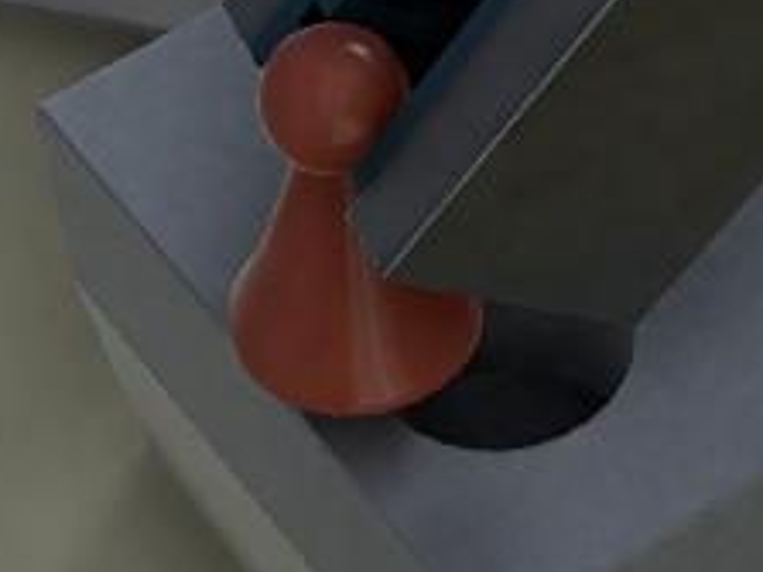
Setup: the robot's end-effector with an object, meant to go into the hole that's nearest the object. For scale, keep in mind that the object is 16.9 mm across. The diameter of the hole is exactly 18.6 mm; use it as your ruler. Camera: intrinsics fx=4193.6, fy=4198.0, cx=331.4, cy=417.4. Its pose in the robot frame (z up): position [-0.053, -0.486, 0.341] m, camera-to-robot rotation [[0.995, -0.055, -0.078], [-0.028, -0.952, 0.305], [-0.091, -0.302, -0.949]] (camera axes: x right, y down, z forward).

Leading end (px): (356, 327)
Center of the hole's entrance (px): (498, 339)
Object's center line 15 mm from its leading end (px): (341, 171)
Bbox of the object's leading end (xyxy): [232, 236, 481, 421]
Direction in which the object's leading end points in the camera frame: [0.07, 0.66, 0.75]
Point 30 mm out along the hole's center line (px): (469, 49)
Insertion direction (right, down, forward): [0.09, 0.59, 0.80]
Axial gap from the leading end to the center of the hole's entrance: 4.5 mm
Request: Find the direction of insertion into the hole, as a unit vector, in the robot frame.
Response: [0.00, -0.32, -0.95]
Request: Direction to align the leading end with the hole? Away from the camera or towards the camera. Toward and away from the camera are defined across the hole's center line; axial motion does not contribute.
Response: Away
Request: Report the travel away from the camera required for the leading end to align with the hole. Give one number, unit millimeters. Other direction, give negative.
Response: +1.0
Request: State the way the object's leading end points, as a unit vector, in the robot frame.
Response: [-0.02, -0.40, -0.92]
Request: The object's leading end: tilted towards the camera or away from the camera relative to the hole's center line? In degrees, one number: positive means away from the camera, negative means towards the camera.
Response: -5
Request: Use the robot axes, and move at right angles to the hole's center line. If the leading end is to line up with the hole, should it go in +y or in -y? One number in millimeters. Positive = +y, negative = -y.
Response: +1.7
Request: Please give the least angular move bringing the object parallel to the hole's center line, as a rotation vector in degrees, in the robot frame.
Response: [5, -1, 0]
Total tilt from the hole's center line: 5°
